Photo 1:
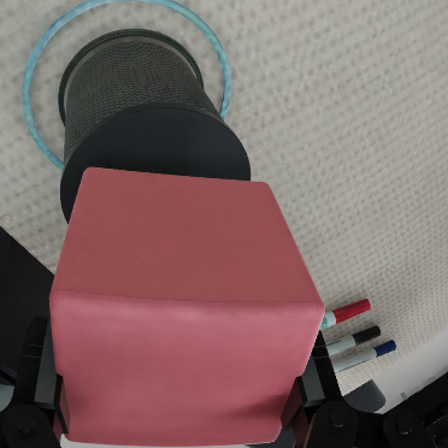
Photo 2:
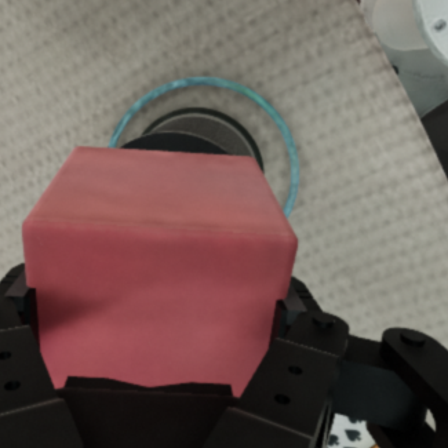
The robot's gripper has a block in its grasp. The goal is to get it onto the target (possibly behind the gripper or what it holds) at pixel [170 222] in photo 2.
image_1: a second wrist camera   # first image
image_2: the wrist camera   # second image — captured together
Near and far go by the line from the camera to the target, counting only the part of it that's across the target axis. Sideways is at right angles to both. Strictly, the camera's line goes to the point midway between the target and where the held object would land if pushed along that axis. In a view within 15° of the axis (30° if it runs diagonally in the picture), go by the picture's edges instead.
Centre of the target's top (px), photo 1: (158, 195)
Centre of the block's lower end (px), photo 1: (172, 252)
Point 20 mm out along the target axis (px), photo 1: (167, 225)

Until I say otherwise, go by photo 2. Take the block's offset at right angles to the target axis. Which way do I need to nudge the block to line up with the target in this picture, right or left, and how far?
Right, 3.0 mm

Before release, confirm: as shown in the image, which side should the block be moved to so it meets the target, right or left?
Right
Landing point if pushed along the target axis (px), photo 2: (170, 209)

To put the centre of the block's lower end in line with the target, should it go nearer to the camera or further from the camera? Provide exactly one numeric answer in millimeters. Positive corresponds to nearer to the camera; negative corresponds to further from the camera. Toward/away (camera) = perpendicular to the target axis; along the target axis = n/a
-5.3
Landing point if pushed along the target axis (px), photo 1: (158, 206)
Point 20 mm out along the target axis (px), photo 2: (162, 236)
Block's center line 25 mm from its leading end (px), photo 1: (175, 295)
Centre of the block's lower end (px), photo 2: (158, 230)
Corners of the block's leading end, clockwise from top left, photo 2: (74, 140), (256, 156), (230, 309), (73, 296)
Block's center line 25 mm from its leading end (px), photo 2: (156, 261)

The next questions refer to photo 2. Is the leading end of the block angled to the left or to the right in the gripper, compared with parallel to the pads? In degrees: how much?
0°

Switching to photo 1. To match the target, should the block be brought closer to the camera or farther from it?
Closer

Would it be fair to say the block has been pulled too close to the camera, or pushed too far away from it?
pushed
